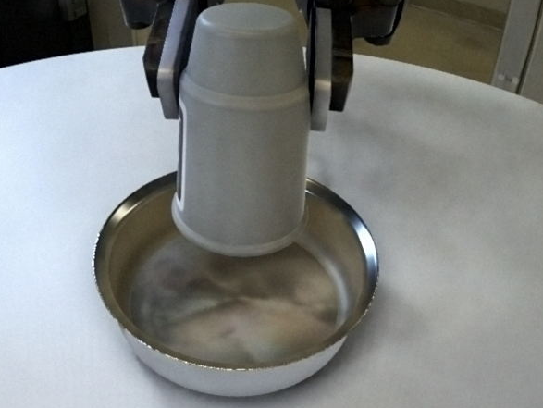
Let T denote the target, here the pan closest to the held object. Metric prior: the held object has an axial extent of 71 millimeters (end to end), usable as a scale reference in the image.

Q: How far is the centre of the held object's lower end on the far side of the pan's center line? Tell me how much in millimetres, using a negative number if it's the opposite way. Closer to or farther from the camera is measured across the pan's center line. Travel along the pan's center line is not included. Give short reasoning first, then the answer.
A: Bottom at (239, 213), pan at (236, 247)
Gap along the axis ≈ 8.4 mm
Pushed straight in, it lands at (238, 231)
Its miss has a component of 15.8 px farther from the camera
Scale that way ≈ 1.99 px/mm
Offset = 15.8 / 1.99 = 7.9 mm
Answer: 7.9

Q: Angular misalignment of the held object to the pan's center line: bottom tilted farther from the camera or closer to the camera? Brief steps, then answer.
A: Bottom at (239, 213)
50 mm back along its center line: (246, 79)
If it were straight, that would be at (243, 82)
The difference has a component of 2.7 px farther from the camera
At about 1.55 px/mm, that's 2.7 / 1.55 = 1.7 mm
Its top leans asin(1.7 / 50) = 2° that way, so its bottom points closer to the camera
Answer: closer

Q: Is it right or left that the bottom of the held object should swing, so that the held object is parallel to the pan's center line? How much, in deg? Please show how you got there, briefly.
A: Bottom at (239, 213)
50 mm back along its center line: (246, 79)
If it were straight, that would be at (243, 82)
The difference has a component of 3.1 px right
At about 3.47 px/mm, that's 3.1 / 3.47 = 0.9 mm
Its top leans asin(0.9 / 50) = 1° that way, so its bottom points left
Answer: right, 1°

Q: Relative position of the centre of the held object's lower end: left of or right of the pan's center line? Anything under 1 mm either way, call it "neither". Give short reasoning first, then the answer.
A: Bottom at (239, 213), pan at (236, 247)
Gap along the axis ≈ 8.4 mm
Pushed straight in, it lands at (238, 231)
Its miss has a component of 1.4 px right
Scale that way ≈ 2.86 px/mm
Offset = 1.4 / 2.86 = 0.5 mm
Answer: neither

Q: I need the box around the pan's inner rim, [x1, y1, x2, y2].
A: [98, 165, 375, 366]

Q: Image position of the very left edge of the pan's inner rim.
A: (100, 241)

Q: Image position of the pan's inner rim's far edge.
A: (240, 164)

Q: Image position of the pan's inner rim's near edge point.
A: (230, 366)

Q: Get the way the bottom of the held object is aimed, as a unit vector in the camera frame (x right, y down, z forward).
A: [0.03, 0.74, 0.67]

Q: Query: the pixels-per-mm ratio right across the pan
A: 2.9
